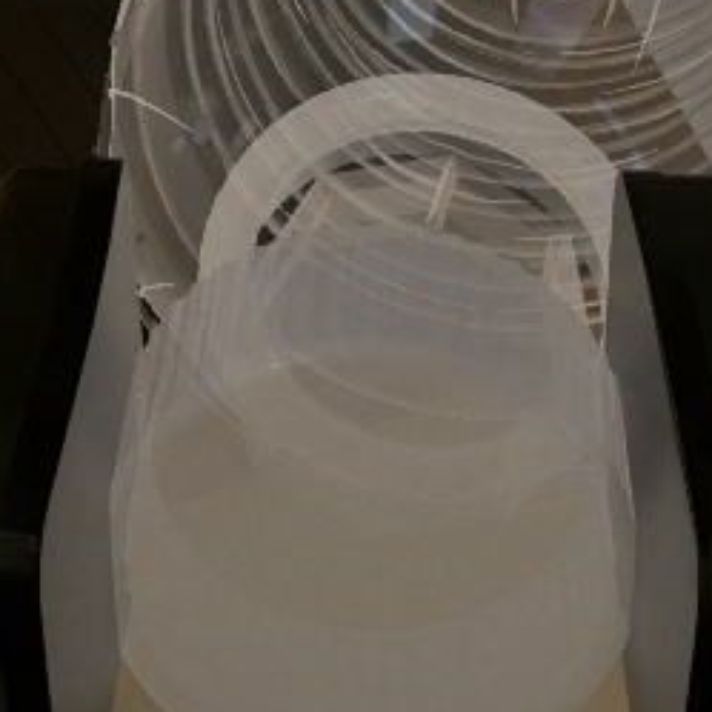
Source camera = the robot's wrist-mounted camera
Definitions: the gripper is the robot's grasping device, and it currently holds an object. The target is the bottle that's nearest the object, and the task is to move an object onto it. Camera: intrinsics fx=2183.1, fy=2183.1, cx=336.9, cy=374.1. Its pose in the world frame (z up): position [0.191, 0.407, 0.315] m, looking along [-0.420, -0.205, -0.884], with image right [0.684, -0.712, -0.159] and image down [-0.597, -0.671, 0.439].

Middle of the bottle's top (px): [400, 380]
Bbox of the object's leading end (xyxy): [118, 220, 627, 655]
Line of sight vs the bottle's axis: 27 degrees
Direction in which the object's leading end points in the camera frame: [0.04, -0.49, 0.87]
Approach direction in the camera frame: [0.16, -0.44, 0.88]
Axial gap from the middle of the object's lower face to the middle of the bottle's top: 14.7 mm
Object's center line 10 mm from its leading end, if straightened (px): [345, 539]
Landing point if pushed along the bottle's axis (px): [406, 341]
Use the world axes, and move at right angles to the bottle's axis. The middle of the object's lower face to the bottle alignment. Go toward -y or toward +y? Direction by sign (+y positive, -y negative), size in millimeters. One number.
-1.7
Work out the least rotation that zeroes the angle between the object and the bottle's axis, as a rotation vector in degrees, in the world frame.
[-7, -3, 0]
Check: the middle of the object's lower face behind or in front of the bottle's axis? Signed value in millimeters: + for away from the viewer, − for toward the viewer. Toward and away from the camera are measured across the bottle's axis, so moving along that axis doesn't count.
-2.8
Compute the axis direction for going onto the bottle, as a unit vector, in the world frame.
[0.00, 0.00, -1.00]
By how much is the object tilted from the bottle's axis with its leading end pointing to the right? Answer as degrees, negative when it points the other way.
-8
